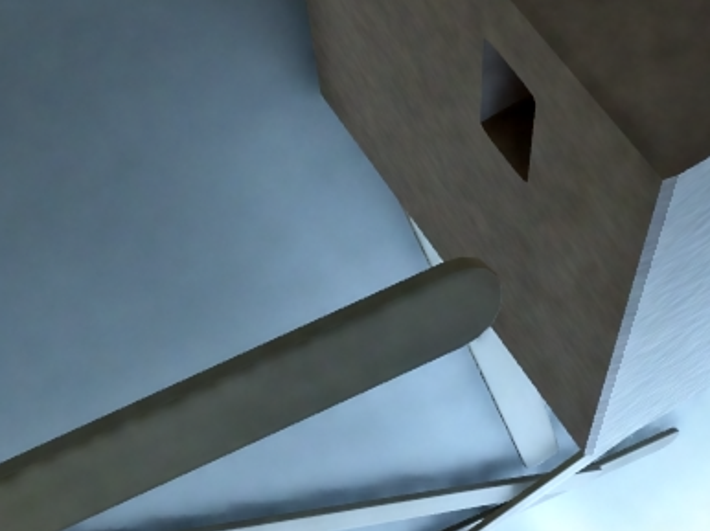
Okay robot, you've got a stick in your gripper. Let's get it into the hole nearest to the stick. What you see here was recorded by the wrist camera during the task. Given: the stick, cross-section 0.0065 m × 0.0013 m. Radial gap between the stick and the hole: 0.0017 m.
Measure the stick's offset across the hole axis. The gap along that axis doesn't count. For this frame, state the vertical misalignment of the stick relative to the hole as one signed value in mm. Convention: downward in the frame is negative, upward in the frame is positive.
-8 mm

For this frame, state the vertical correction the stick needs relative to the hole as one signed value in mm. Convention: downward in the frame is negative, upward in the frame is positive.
+8 mm

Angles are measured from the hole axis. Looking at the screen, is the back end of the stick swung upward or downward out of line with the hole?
upward

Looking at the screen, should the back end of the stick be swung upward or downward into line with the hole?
downward

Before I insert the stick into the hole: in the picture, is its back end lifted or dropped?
Lifted

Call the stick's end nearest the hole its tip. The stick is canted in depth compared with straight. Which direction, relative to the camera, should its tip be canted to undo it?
Toward the camera

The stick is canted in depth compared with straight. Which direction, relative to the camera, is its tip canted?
Away from the camera

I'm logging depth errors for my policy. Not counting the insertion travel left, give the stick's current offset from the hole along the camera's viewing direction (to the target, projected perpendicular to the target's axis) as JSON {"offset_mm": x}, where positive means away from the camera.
{"offset_mm": 8}

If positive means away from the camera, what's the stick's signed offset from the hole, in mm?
+8 mm

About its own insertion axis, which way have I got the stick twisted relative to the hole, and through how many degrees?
Counterclockwise, through 22 degrees.

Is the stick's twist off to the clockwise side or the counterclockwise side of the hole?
counterclockwise

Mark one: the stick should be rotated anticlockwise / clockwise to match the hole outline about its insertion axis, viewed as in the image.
clockwise
